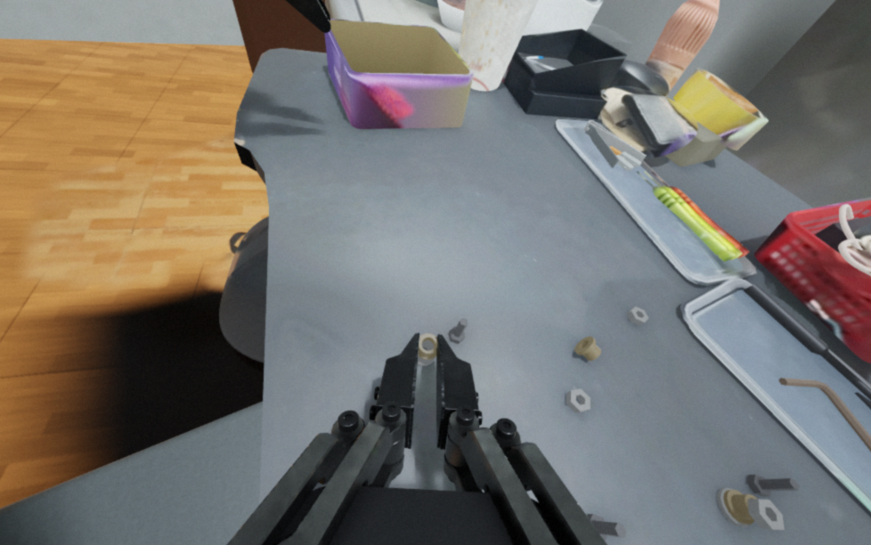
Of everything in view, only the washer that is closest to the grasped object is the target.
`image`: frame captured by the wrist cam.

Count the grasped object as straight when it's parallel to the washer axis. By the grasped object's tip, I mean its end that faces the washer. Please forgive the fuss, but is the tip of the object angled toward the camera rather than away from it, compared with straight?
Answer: No
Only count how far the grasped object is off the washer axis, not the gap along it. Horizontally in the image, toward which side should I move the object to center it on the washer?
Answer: The left.
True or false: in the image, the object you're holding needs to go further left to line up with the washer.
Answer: True
